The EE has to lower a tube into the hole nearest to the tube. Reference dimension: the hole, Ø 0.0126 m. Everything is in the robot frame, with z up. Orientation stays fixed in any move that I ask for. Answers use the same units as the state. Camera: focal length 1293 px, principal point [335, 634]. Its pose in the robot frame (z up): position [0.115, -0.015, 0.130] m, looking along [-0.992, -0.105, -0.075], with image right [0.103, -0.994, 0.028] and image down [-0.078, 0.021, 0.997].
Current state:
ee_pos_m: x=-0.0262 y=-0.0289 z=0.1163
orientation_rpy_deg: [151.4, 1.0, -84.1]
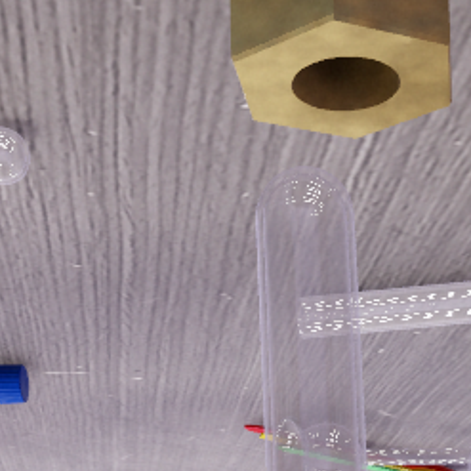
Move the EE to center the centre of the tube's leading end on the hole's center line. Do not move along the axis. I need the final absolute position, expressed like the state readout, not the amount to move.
x=-0.0219 y=-0.0338 z=0.1163
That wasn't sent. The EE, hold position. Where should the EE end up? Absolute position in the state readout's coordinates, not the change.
x=-0.0262 y=-0.0289 z=0.1163
